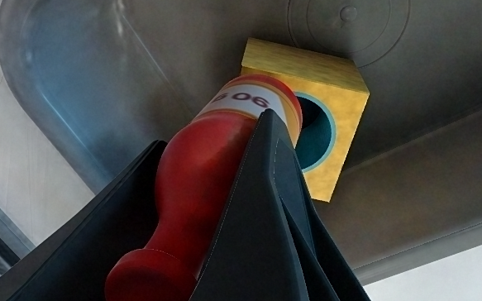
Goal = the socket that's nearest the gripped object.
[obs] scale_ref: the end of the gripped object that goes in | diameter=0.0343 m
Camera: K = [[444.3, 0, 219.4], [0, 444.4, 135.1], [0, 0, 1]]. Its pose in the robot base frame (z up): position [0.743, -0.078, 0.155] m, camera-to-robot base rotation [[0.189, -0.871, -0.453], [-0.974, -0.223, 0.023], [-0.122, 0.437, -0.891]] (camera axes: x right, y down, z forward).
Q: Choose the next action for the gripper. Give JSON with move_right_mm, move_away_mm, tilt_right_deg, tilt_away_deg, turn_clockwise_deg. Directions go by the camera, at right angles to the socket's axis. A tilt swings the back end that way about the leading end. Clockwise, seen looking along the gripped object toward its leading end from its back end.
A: {"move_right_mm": 12.3, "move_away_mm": 15.1, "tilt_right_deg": 9, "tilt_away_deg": 3, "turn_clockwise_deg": 0}
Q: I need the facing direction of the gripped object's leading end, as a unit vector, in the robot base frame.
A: [-0.01, -0.17, -0.99]
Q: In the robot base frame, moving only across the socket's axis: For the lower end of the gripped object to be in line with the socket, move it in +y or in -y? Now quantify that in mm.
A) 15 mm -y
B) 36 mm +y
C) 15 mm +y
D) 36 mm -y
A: A
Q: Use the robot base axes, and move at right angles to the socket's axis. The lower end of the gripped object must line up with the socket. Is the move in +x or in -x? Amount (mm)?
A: 12 mm -x
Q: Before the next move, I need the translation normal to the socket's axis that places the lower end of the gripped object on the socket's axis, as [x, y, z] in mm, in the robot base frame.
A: [-12.1, -15.3, 0.0]
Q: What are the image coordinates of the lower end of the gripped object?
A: (257, 116)
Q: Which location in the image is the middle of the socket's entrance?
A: (288, 135)
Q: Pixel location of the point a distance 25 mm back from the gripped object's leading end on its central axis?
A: (242, 142)
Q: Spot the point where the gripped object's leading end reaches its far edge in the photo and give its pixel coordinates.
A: (256, 156)
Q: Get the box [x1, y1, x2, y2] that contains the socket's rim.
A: [246, 95, 331, 171]
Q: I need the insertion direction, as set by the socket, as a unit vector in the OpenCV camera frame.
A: [0.12, -0.44, 0.89]
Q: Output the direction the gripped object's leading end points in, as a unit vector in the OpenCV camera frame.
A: [0.28, -0.38, 0.88]
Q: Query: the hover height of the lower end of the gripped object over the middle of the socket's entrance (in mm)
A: 16
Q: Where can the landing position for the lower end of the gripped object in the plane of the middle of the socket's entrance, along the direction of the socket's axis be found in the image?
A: (259, 101)
